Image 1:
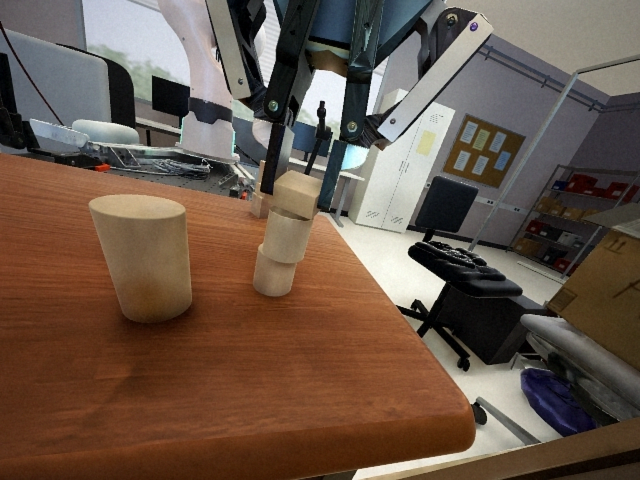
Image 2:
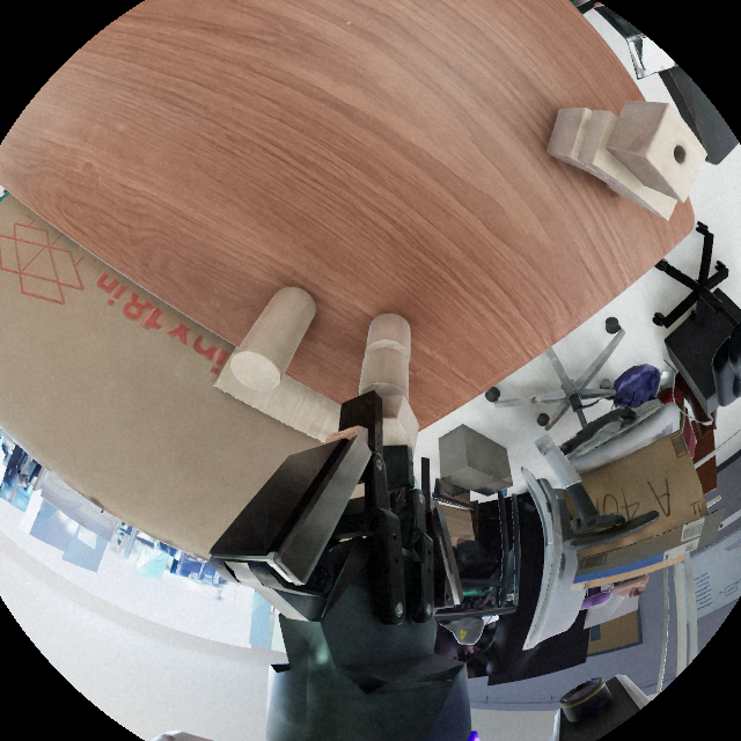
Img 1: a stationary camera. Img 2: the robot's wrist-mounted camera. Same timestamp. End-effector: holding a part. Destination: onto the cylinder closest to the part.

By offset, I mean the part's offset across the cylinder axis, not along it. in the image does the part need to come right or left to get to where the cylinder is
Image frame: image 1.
left
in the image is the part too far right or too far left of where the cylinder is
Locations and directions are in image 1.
too far right
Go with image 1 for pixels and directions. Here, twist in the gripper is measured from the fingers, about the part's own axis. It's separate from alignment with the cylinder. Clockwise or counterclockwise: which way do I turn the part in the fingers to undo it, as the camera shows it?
counterclockwise
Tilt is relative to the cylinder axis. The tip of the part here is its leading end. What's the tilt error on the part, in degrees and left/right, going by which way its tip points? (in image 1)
2.8° right
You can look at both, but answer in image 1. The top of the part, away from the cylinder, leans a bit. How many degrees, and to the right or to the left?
2.8° to the left
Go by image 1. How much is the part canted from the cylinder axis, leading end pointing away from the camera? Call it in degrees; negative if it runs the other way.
13.6
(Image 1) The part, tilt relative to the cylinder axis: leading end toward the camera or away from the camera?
Away
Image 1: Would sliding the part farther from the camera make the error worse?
Yes
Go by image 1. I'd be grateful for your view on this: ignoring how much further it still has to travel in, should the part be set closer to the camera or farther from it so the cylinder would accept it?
closer
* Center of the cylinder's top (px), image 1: [292, 212]
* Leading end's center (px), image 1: [298, 203]
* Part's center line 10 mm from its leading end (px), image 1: [301, 188]
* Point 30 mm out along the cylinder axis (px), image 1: [302, 164]
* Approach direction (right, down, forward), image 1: [-0.25, 0.91, 0.34]
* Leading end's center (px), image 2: [388, 410]
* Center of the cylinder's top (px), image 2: [383, 401]
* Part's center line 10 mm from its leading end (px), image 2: [383, 426]
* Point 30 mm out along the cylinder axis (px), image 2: [379, 446]
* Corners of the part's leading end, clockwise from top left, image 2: [354, 394], [404, 394], [420, 425], [374, 423]
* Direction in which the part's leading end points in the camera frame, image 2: [0.29, -0.75, 0.60]
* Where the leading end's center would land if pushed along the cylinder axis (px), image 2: [388, 402]
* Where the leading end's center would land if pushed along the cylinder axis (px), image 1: [296, 212]
